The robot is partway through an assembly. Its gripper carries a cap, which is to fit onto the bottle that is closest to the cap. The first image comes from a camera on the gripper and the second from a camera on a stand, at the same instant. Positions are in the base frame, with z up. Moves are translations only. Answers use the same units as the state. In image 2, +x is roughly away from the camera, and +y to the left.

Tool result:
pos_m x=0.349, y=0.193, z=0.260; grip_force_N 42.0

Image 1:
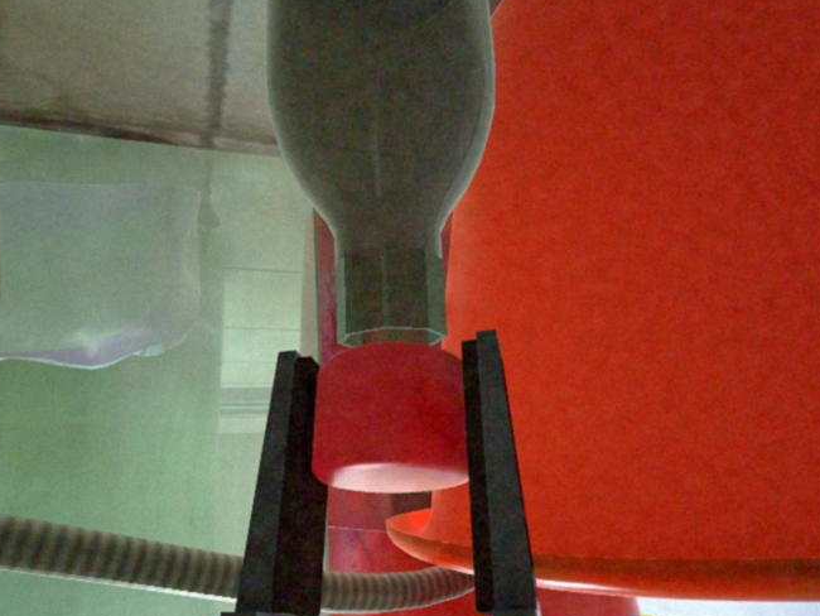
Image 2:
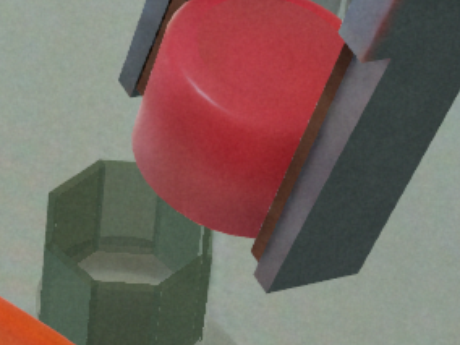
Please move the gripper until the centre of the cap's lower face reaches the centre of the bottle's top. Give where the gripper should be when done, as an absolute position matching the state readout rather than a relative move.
x=0.345, y=0.207, z=0.251
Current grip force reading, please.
42.0 N
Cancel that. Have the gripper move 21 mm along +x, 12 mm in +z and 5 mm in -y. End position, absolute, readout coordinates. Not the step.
x=0.370, y=0.188, z=0.272
